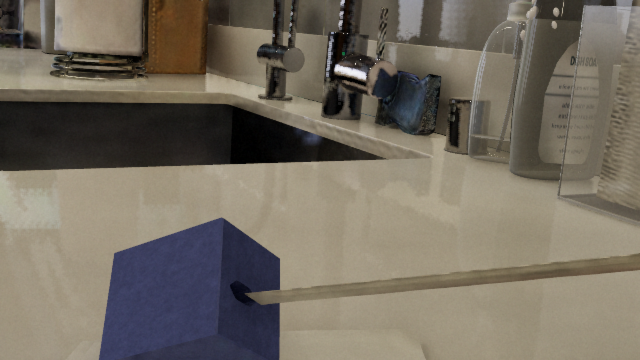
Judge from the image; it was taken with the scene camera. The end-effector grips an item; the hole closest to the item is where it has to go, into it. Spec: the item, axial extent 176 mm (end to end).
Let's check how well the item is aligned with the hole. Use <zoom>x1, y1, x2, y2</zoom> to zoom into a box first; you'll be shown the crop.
<zoom>190, 200, 350, 360</zoom>
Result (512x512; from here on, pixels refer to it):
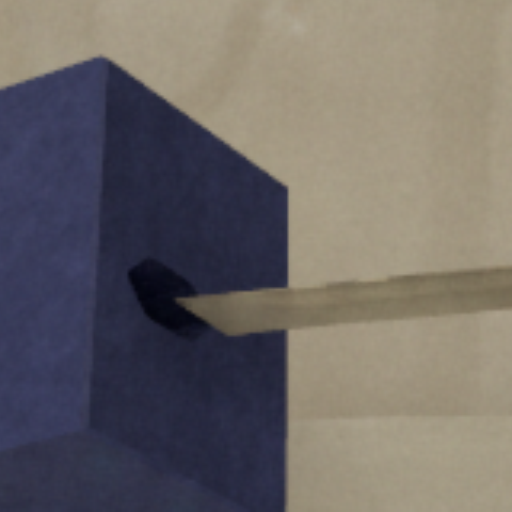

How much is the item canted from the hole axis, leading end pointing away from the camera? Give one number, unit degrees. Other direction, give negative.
2

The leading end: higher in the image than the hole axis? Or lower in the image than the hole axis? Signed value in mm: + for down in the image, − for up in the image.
2.2

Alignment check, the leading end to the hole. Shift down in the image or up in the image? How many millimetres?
up, 2.2 mm

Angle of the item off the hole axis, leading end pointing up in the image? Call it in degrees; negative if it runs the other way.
8

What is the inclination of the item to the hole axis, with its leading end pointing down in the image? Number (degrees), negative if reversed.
-8
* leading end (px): (201, 317)
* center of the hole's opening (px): (170, 299)
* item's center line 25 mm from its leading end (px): (456, 293)
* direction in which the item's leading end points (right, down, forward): [-0.88, 0.15, 0.45]
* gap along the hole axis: 2.3 mm
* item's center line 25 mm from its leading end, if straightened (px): (452, 249)
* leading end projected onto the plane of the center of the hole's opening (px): (179, 323)
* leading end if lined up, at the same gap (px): (192, 293)
